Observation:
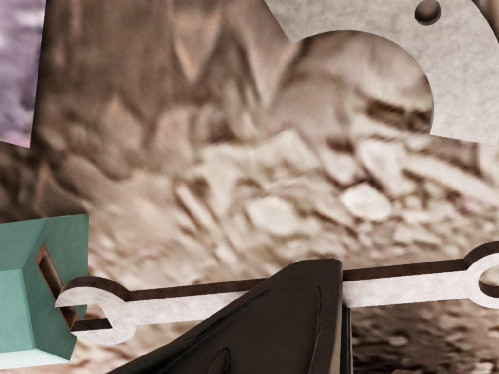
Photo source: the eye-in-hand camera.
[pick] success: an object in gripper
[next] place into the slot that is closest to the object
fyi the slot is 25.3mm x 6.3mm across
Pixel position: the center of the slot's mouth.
[58, 290]
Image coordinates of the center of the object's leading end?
[65, 314]
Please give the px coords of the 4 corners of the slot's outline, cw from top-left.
[45, 250], [75, 313], [70, 329], [38, 265]
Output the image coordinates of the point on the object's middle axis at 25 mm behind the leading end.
[147, 306]
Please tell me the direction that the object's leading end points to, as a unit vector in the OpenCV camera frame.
[-0.96, 0.13, 0.24]
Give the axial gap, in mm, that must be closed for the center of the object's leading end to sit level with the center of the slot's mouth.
3 mm
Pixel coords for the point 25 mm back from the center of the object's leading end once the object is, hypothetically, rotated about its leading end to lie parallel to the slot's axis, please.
[152, 304]
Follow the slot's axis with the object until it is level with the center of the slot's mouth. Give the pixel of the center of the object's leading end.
[55, 315]
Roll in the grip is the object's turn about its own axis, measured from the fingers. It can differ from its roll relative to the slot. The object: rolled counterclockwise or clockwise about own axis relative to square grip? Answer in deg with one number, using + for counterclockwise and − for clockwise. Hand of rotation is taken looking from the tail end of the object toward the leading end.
-1
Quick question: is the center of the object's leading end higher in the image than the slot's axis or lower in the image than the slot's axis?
Lower
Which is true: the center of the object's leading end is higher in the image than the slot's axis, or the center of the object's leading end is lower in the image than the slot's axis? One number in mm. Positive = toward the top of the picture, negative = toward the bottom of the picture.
-7
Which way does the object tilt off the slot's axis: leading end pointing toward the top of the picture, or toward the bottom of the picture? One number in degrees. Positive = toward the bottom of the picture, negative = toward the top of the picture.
-1
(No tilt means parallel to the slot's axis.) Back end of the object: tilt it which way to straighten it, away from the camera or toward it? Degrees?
Away from the camera, 8°
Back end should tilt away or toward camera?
away
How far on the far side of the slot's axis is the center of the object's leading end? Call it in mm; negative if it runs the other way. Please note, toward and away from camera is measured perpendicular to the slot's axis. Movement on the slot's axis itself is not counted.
-3
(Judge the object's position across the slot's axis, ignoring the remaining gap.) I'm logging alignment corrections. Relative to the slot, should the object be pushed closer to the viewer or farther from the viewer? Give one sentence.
It should be pushed farther from the viewer.
